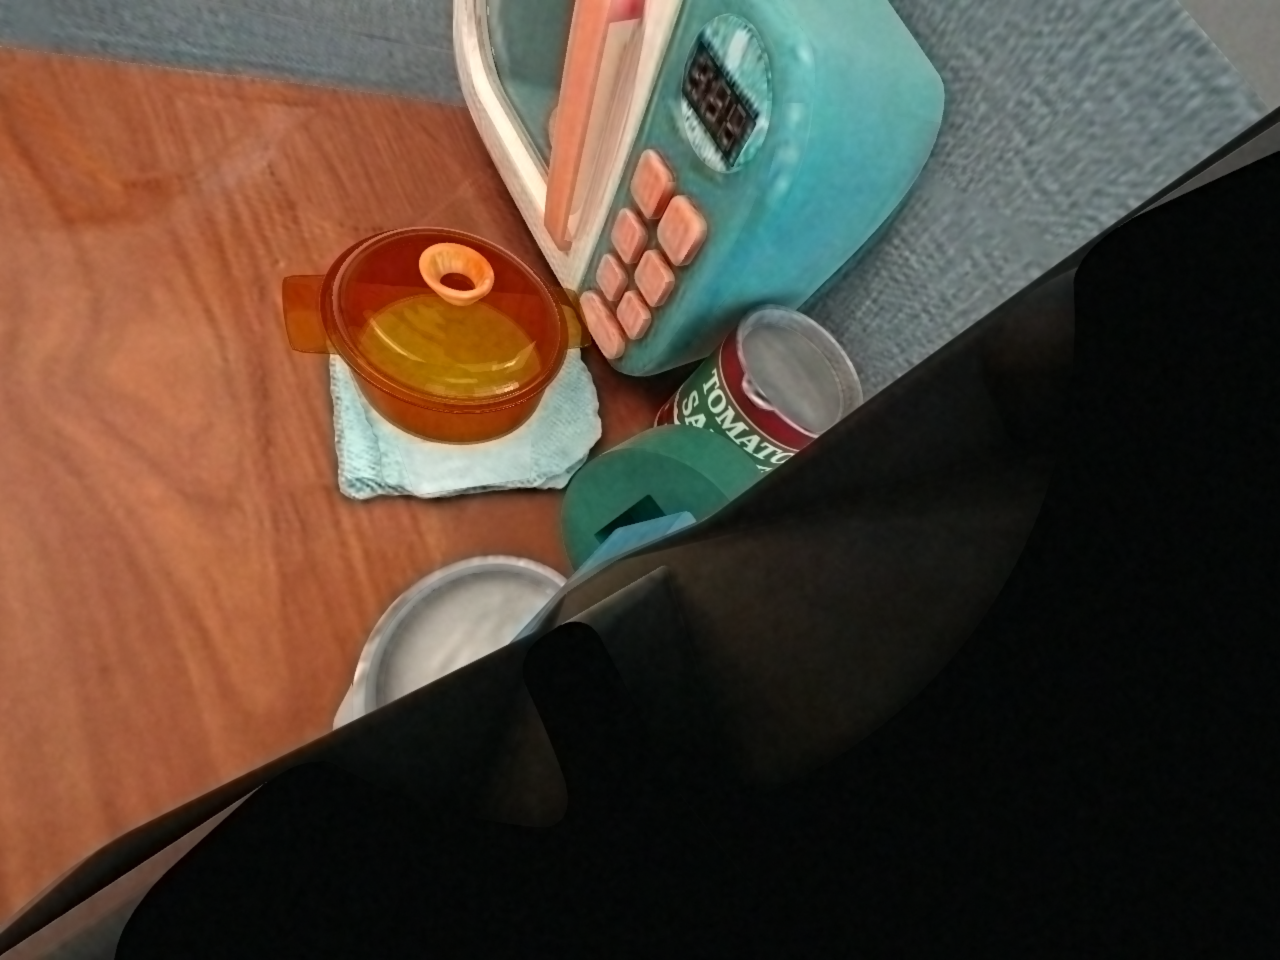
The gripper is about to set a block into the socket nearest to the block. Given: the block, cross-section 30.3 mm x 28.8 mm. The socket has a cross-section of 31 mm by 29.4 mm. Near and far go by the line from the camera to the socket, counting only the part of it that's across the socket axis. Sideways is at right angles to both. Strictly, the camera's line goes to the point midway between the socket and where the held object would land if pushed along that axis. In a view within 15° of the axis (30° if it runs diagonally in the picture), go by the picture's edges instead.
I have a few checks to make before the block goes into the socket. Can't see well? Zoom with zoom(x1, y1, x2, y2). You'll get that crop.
zoom(520, 340, 930, 750)
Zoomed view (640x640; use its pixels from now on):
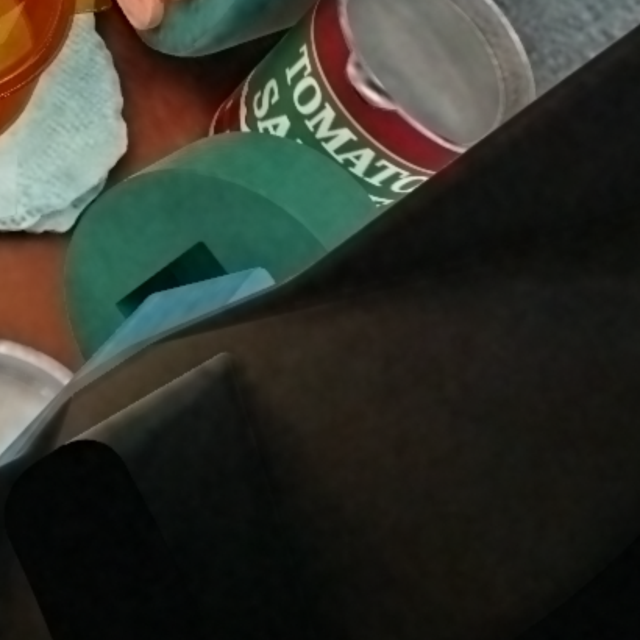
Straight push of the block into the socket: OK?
No. Tilt the block's rear end 20.3 deg toward the camera, pivoting on its leading end. Twist it 9.7 deg counterclockwise, as seen from its rear end. Move the block 10 mm left and 22 mm away from the camera. Then push it straight in.
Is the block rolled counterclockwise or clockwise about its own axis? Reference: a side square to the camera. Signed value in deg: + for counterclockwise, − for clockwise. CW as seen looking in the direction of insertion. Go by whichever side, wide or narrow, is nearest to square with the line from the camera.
-29.2
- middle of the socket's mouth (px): (200, 331)
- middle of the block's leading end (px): (254, 347)
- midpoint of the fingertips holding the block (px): (140, 415)
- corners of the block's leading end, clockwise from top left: (153, 289), (263, 261), (372, 413), (248, 412)
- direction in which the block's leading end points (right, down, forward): [0.57, -0.57, 0.60]
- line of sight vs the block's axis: 58.2 deg
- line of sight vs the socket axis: 39.9 deg
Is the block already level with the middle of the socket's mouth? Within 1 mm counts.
no
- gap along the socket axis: 20 mm
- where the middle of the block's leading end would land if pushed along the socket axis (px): (291, 294)
